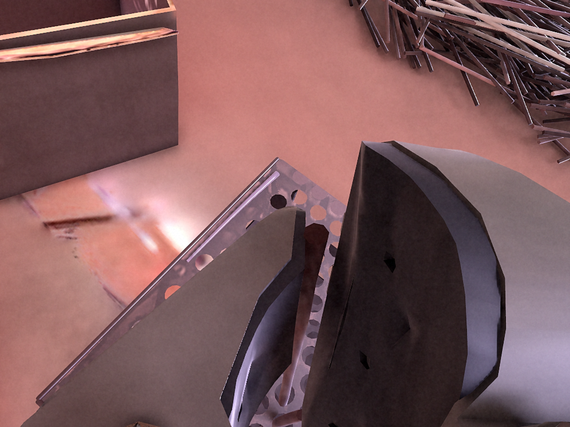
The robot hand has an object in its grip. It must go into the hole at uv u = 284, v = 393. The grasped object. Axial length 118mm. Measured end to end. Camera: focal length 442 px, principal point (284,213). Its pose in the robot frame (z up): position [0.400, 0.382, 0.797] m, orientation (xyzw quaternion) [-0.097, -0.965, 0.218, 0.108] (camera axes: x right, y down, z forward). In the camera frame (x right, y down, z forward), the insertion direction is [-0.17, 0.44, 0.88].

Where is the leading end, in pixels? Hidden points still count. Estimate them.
(282,402)
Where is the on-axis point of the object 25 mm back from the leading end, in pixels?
(286,386)
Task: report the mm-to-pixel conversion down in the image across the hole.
2.8
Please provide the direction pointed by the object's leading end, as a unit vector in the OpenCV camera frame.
[-0.04, 0.55, 0.83]
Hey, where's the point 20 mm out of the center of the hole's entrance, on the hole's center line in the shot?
(294,389)
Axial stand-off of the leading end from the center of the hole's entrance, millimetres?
Can't tell exactly when looking along the axis: roughly 0 to 18 mm. A side view would settle it.
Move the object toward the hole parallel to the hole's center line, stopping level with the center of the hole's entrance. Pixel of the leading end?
(278,404)
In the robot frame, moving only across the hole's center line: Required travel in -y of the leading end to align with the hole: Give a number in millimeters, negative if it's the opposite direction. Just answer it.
2.9
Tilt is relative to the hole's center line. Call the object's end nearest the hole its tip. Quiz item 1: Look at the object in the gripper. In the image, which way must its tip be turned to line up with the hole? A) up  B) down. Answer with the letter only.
A
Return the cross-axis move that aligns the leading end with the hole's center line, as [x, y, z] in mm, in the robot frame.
[-3.4, -2.9, 0.0]
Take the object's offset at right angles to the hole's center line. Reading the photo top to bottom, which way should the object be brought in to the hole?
Toward the top
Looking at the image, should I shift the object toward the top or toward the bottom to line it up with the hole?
Shift it toward the top of the image.
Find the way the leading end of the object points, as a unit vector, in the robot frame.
[-0.09, 0.15, -0.98]
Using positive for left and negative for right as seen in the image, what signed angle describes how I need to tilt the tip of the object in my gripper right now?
7°
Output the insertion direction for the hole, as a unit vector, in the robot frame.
[0.00, 0.00, -1.00]
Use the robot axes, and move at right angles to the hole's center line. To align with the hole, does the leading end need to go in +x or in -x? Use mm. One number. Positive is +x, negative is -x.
-3.4
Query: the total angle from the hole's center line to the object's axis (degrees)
10
